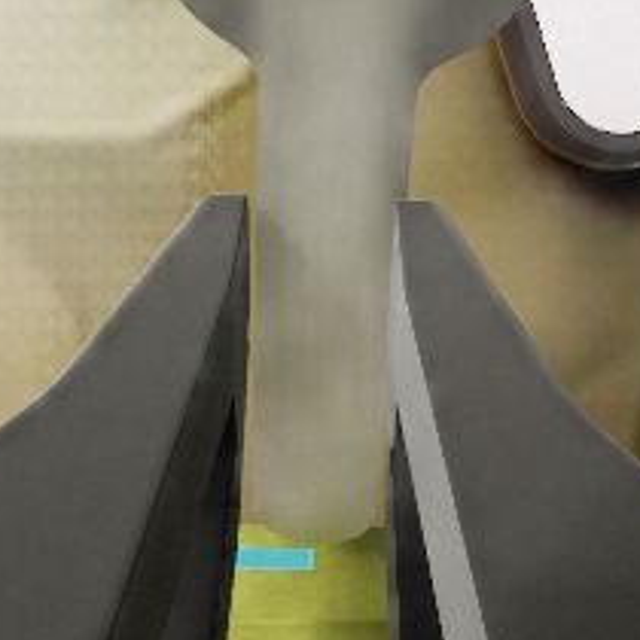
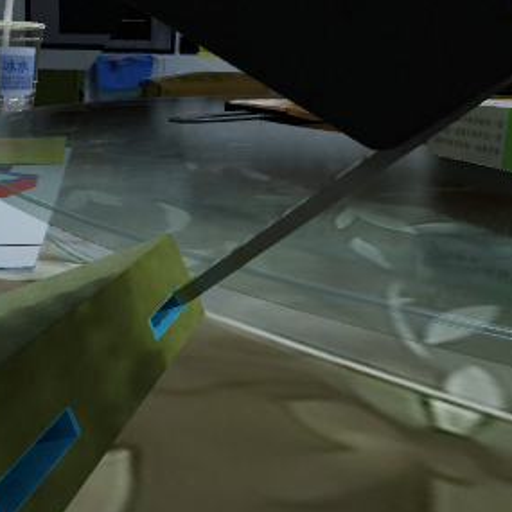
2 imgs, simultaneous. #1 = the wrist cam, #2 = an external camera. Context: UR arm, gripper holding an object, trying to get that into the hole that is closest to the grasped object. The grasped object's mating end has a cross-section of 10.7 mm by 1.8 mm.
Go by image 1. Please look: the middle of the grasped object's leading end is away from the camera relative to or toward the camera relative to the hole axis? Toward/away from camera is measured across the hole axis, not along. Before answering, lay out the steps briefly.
Image 1: leading end at (312, 535), hole at (244, 557)
Image 2: leading end at (180, 296), hole at (169, 311)
Let g be the gap along the axis, d the offset away from image 1's camera, and s the offset to the right in image 1
s ≈ 6.2 mm
In image 1 it looks 2.0 mm out along the axis: 0.76 g + 0.65 d - 0.02 s = 2.0
In image 2 it looks -1.3 mm across the axis (down is positive): 0.96 d + 0.28 s = -1.3
Solving: g = 5.5 mm, d = -3.2 mm
Final answer: toward
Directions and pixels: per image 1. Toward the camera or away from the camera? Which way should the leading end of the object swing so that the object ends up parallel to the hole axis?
toward
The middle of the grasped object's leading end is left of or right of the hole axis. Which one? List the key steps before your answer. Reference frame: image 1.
Leading end at (312, 535), hole at (244, 557)
Gap along the axis ≈ 5.6 mm
Pushed straight in, it lands at (311, 580)
Its miss has a component of 67.7 px right
Scale that way ≈ 10.88 px/mm
Offset = 67.7 / 10.88 = 6.2 mm
Final answer: right
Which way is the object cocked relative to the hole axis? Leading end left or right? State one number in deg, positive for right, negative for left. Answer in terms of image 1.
0
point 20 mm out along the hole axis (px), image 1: (243, 387)
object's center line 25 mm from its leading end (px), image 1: (321, 359)
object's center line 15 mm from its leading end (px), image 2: (276, 229)
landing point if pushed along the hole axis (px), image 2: (143, 307)
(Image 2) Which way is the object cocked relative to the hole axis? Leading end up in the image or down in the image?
down
